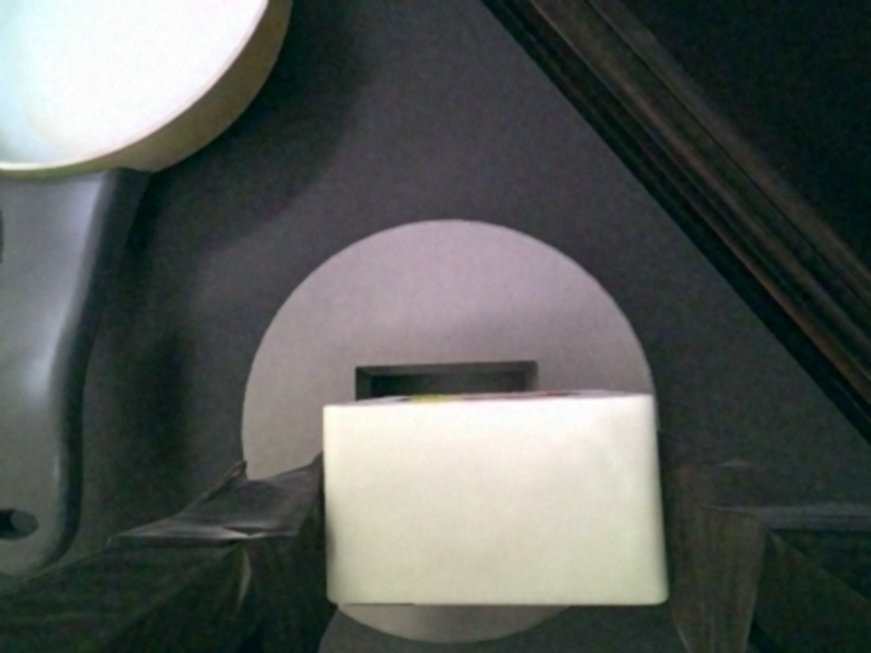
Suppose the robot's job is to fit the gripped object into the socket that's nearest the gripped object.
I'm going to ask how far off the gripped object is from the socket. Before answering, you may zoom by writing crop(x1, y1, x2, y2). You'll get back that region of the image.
crop(320, 193, 780, 653)
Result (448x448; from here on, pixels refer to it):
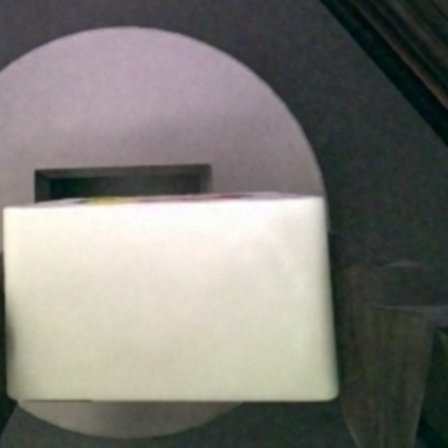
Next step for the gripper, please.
Tilt the gripped object's back end 5° right and 5° toward the top of the picture, pivoting on its leading end. Shift the gripped object 8.4 mm left and 6.3 mm toward the top of the picture. Then push it straight in.
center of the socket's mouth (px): [124, 219]
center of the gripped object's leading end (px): [170, 254]
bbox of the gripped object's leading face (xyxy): [67, 191, 280, 315]
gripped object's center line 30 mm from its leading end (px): [167, 288]
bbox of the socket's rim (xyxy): [34, 163, 218, 276]
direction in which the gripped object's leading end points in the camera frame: [0.12, 0.09, 0.99]
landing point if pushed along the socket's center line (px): [164, 249]
